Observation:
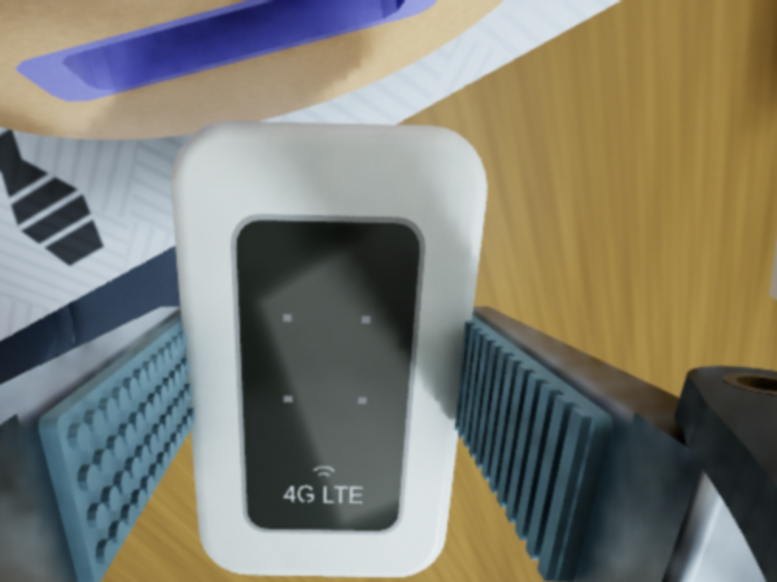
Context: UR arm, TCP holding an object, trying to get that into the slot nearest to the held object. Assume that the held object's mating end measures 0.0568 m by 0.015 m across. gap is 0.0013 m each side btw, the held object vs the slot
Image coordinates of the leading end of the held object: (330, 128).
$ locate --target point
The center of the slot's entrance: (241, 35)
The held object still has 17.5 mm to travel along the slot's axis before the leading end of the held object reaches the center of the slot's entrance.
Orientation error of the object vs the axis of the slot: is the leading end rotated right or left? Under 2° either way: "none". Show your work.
Leading end at (330, 128)
50 mm back along its center line: (325, 396)
If it were straight, that would be at (381, 392)
The difference has a component of 56.3 px left
At about 4.68 px/mm, that's 56.3 / 4.68 = 12.0 mm
Its tail end leans asin(12.0 / 50) = 14° that way, so its leading end points right
Answer: right
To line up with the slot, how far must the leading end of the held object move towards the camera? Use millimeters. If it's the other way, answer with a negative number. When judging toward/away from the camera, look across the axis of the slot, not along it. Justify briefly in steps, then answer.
Leading end at (330, 128), slot at (241, 35)
Gap along the axis ≈ 17.5 mm
Pushed straight in, it lands at (307, 12)
Its miss has a component of 4.0 px closer to the camera
Scale that way ≈ 2.65 px/mm
Offset = 4.0 / 2.65 = 1.5 mm
Answer: -1.5
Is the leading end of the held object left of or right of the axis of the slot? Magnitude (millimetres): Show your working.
Leading end at (330, 128), slot at (241, 35)
Gap along the axis ≈ 17.5 mm
Pushed straight in, it lands at (307, 12)
Its miss has a component of 70.0 px right
Scale that way ≈ 5.85 px/mm
Offset = 70.0 / 5.85 = 12.0 mm
Answer: 12.0 mm right
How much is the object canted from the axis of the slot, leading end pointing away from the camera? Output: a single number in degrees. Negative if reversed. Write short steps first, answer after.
If it were straight, the object would be seen about 78° from end-on
It's seen about 79° from end-on
Its tail end leans 79 - 78 = 1° farther from the camera, so its leading end points closer to the camera
Answer: -1
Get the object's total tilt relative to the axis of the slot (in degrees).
14
